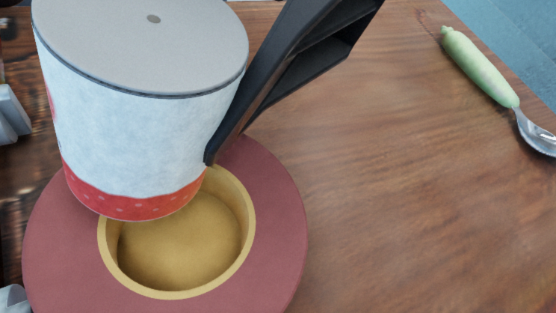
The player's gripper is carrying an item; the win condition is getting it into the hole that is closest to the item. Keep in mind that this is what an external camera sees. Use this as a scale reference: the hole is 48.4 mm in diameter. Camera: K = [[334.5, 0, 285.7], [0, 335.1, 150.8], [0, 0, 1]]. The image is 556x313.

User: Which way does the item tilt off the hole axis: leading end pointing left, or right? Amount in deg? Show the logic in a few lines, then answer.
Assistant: Leading end at (140, 164)
50 mm back along its center line: (150, 57)
If it were straight, that would be at (117, 53)
The difference has a component of 32.2 px right
At about 4.44 px/mm, that's 32.2 / 4.44 = 7.3 mm
Its upper end leans asin(7.3 / 50) = 8° that way, so its leading end points left
Final answer: Left, 8 degrees
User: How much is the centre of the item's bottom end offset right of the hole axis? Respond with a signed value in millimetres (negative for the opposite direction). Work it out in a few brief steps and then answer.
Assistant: Leading end at (140, 164), hole at (181, 219)
Gap along the axis ≈ 6.4 mm
Pushed straight in, it lands at (141, 173)
Its miss has a component of 33.6 px left
Scale that way ≈ 2.93 px/mm
Offset = 33.6 / 2.93 = 11.5 mm
Final answer: -11.5
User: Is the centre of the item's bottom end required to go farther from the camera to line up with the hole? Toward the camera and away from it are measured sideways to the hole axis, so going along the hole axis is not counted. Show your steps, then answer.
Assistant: Leading end at (140, 164), hole at (181, 219)
Gap along the axis ≈ 6.4 mm
Pushed straight in, it lands at (141, 173)
Its miss has a component of 51.6 px farther from the camera
Scale that way ≈ 2.44 px/mm
Offset = 51.6 / 2.44 = 21.1 mm
Final answer: No
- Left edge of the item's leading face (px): (64, 167)
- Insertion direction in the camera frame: [-0.24, 0.56, 0.79]
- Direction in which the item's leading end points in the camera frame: [-0.37, 0.56, 0.74]
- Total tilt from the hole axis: 8 degrees
